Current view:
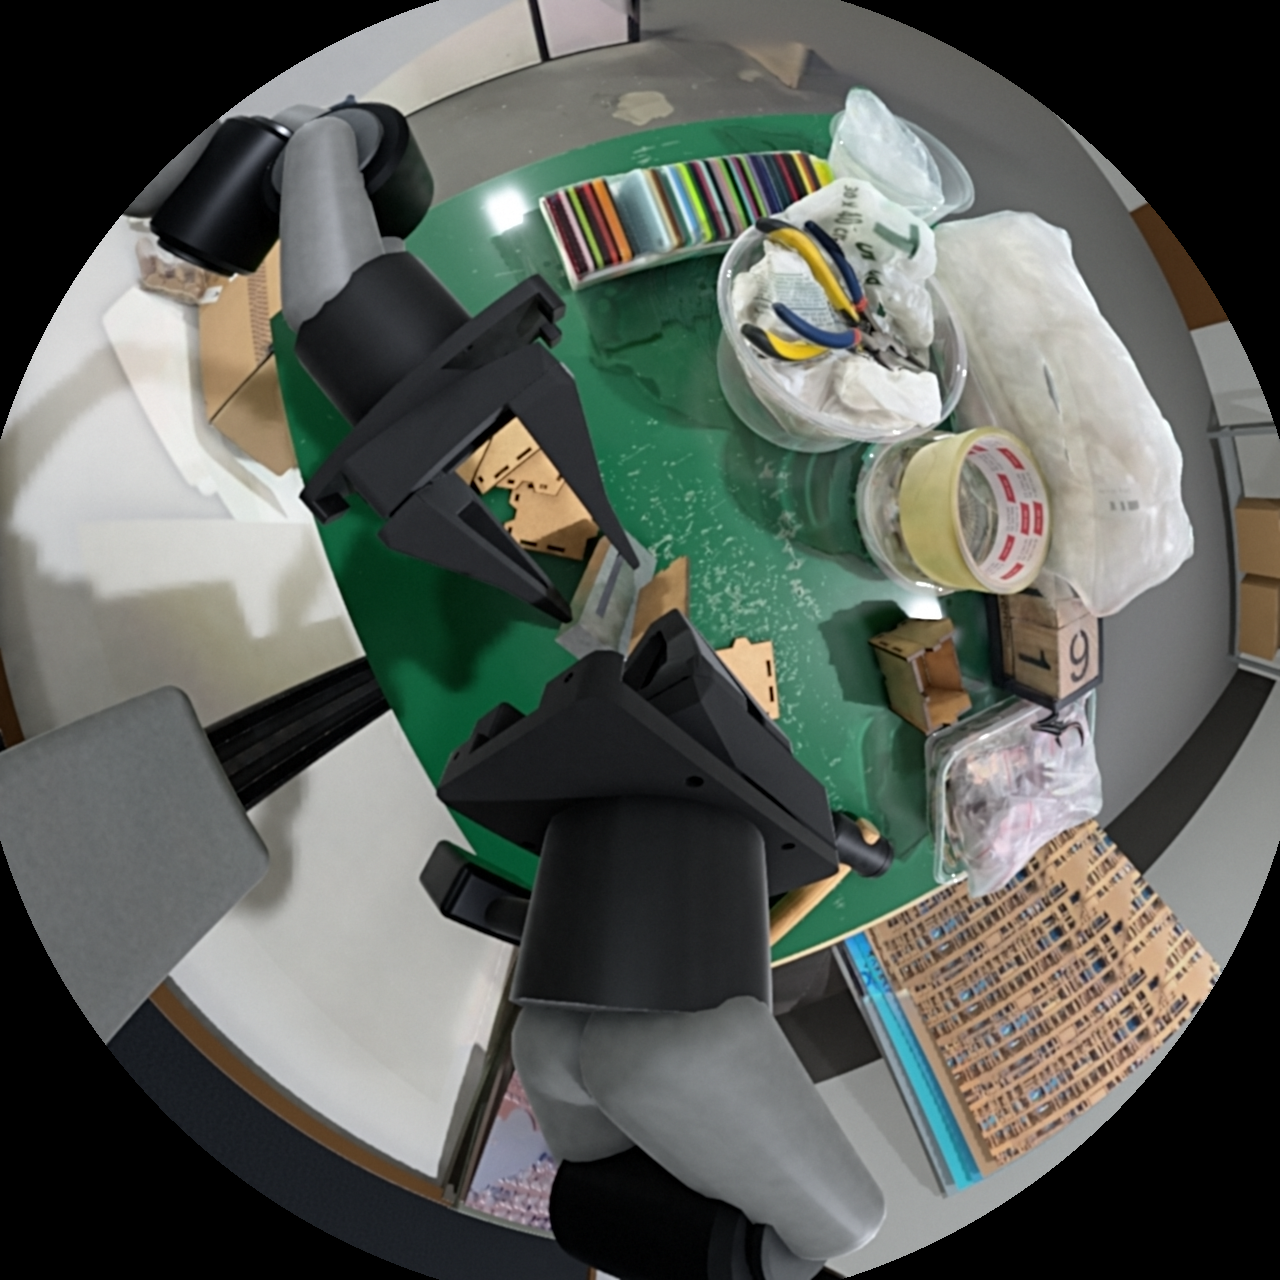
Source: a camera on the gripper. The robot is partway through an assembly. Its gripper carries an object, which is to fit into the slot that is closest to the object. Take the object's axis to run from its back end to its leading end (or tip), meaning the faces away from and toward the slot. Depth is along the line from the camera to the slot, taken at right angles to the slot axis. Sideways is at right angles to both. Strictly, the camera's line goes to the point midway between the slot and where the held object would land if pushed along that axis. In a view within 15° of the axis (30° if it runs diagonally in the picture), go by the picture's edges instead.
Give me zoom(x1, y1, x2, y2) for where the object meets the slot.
zoom(520, 500, 820, 800)
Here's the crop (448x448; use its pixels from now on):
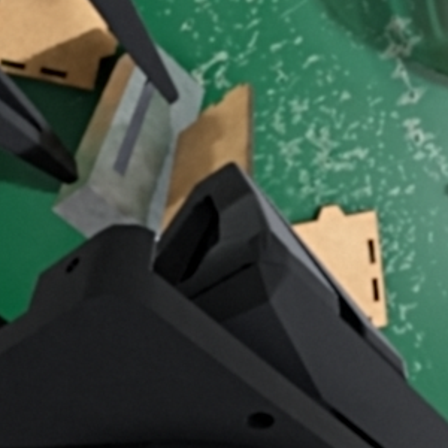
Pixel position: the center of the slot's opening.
[138, 115]
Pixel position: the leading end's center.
[172, 183]
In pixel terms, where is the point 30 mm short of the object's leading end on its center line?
[247, 132]
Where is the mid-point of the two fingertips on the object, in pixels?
[222, 180]
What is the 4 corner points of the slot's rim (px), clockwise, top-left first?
[151, 64], [160, 73], [123, 177], [112, 168]
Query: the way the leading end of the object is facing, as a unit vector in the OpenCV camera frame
[-0.73, 0.48, 0.49]
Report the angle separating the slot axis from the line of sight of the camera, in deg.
57°
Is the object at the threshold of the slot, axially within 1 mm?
no
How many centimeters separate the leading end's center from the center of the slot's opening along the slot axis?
0.65 cm
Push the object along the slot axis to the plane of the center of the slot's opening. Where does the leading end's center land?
[158, 193]
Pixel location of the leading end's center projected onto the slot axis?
[152, 105]
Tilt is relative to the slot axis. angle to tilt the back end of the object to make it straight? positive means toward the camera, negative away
+5°
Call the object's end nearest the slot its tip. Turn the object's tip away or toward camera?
away
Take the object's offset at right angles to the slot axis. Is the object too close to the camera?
Yes.
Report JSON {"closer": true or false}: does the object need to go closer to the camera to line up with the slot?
{"closer": false}
